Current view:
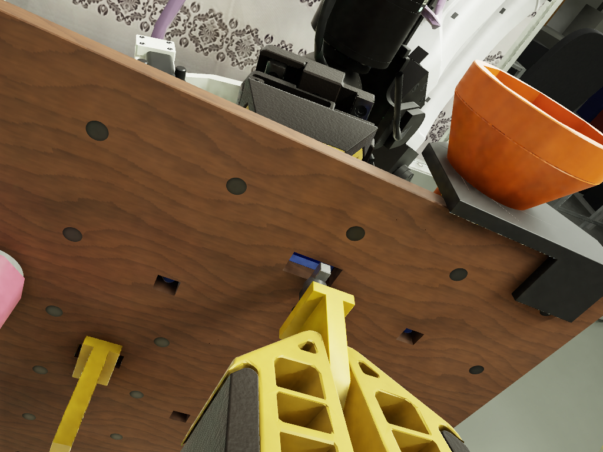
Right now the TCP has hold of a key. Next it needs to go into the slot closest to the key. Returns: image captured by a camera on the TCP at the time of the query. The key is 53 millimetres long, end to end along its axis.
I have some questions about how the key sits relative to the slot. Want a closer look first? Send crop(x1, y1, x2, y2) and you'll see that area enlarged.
crop(260, 220, 380, 340)
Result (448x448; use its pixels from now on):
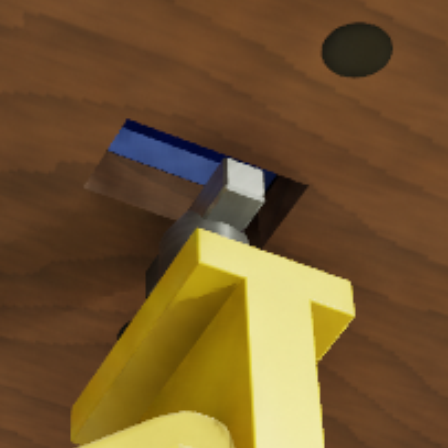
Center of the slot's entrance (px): (196, 186)
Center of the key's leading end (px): (203, 221)
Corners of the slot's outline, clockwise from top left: (127, 119), (307, 186), (260, 248), (84, 186)
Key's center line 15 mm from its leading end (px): (207, 347)
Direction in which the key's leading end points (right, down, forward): [0.00, -0.60, 0.80]
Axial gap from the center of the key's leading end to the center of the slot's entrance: 1.8 mm
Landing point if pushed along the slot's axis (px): (202, 208)
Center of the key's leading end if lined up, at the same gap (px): (196, 199)
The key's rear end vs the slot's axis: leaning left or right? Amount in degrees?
0°
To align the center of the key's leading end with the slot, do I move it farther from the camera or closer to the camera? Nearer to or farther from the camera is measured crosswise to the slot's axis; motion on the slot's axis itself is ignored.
Closer
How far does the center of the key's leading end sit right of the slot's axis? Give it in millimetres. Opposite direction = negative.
0.6
